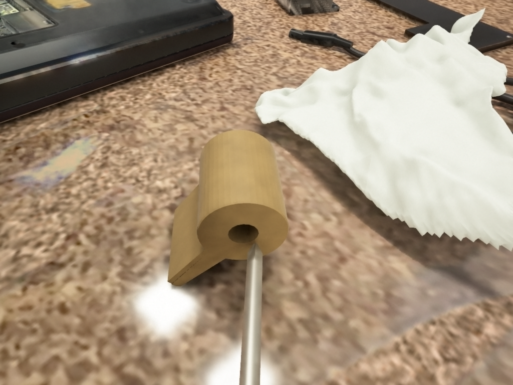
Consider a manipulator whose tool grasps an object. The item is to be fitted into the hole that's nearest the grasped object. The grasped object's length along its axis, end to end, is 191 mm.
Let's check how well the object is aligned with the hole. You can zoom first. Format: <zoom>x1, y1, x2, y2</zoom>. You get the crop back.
<zoom>160, 200, 320, 360</zoom>
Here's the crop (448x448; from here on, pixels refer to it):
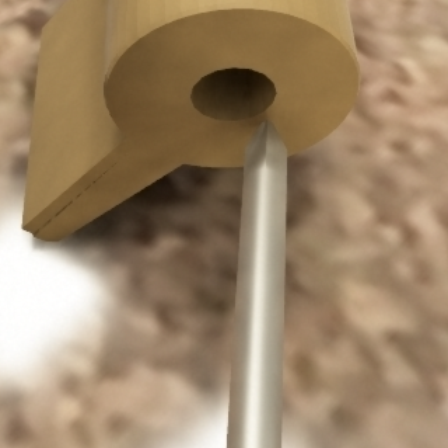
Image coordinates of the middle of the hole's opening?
(233, 95)
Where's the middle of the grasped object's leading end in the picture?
(267, 122)
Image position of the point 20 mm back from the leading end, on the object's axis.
(262, 255)
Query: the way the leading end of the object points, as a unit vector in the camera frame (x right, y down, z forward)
[0.02, -0.60, 0.80]
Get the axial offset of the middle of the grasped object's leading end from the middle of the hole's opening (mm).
1.5 mm
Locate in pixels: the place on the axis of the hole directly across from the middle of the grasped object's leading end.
(234, 104)
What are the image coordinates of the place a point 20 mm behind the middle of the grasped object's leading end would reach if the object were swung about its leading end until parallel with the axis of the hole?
(281, 270)
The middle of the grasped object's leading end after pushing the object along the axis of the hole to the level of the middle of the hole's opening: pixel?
(266, 113)
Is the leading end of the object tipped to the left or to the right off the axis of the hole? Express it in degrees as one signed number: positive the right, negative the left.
6
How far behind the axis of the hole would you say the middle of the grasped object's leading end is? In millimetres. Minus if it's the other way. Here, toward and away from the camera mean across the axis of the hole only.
4.1
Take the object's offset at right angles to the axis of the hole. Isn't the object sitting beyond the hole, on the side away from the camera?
Yes
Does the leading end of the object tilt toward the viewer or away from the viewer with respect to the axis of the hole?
away
